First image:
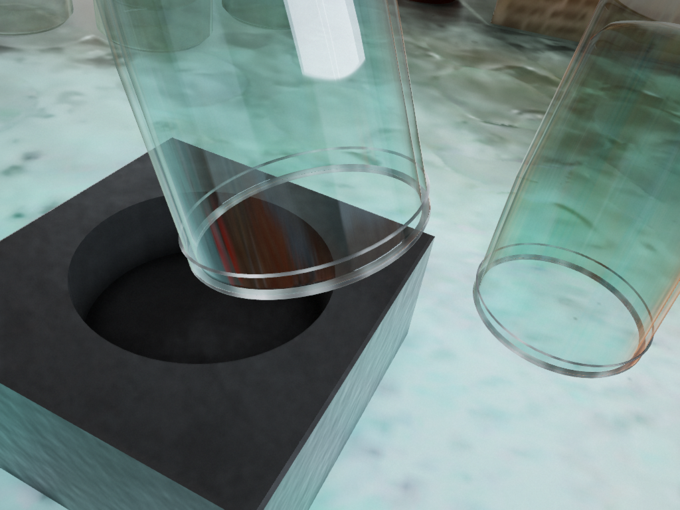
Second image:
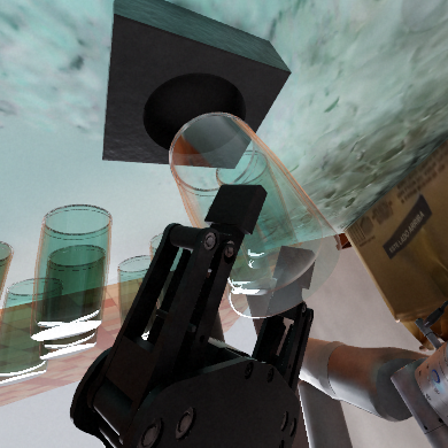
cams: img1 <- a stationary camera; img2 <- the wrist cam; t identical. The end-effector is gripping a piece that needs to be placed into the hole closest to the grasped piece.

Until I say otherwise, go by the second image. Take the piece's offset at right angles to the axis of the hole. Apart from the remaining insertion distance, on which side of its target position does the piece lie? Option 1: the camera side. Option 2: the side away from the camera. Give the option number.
2
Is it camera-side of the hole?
No.
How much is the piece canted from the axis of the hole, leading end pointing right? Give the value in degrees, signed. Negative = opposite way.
-7.7
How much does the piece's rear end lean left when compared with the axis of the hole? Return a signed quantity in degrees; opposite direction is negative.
-7.7
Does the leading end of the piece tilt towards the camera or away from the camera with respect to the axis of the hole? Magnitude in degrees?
away, 18.1°
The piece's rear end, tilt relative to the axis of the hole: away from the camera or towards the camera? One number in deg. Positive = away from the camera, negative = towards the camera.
-18.1
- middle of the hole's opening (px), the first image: [207, 263]
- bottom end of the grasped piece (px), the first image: [308, 225]
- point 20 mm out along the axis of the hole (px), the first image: [206, 201]
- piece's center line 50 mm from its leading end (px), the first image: [257, 31]
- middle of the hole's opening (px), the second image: [197, 119]
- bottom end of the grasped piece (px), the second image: [214, 154]
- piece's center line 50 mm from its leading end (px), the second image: [238, 193]
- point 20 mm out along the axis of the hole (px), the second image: [203, 140]
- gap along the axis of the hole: 11.2 mm
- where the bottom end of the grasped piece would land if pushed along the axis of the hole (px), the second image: [211, 143]
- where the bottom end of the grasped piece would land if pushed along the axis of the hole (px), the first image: [305, 257]
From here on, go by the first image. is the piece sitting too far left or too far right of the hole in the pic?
too far right
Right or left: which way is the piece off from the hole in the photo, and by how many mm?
Right, 25.9 mm
